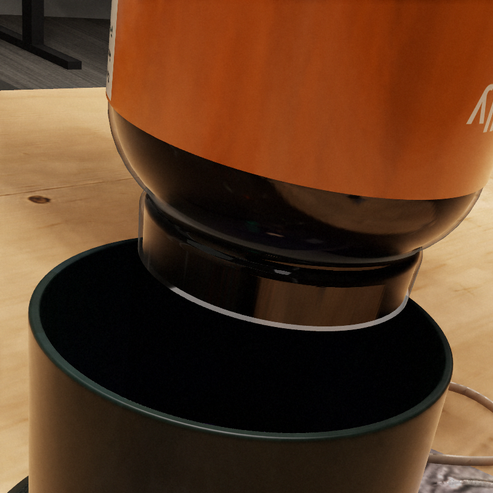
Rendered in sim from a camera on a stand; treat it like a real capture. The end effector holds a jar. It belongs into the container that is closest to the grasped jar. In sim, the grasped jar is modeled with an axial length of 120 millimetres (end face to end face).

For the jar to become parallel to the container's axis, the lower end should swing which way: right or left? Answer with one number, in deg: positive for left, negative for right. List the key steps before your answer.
Lower end at [278, 264]
30 mm back along its center line: [304, 120]
If it were straight, that would be at [301, 119]
The difference has a component of 3.4 px right
At about 5.35 px/mm, that's 3.4 / 5.35 = 0.6 mm
Its tail end leans asin(0.6 / 30) = 1° that way, so its lower end points left
Final answer: -1
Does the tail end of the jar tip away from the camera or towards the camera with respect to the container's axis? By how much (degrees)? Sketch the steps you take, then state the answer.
Lower end at [278, 264]
30 mm back along its center line: [304, 120]
If it were straight, that would be at [301, 119]
The difference has a component of 0.1 px towards the camera
At about 1.28 px/mm, that's 0.1 / 1.28 = 0.1 mm
Its tail end leans asin(0.1 / 30) = 0° that way
Final answer: 0°
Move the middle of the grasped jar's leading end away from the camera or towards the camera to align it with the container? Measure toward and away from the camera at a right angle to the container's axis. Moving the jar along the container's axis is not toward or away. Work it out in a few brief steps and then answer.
Lower end at [278, 264], container at [253, 316]
Gap along the axis ≈ 4.7 mm
Pushed straight in, it lands at [275, 284]
Its miss has a component of 35.4 px away from the camera
Scale that way ≈ 2.16 px/mm
Offset = 35.4 / 2.16 = 16.4 mm
Final answer: Towards
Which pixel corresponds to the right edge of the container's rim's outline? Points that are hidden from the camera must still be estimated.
[444, 348]
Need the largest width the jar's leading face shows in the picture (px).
276 px
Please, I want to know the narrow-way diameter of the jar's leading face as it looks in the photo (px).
109 px
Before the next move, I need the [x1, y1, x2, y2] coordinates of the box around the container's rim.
[40, 236, 444, 431]
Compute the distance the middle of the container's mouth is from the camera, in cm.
16.0 cm
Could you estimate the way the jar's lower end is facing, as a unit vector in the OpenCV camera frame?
[-0.23, 0.84, 0.50]
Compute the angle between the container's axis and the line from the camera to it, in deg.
63°
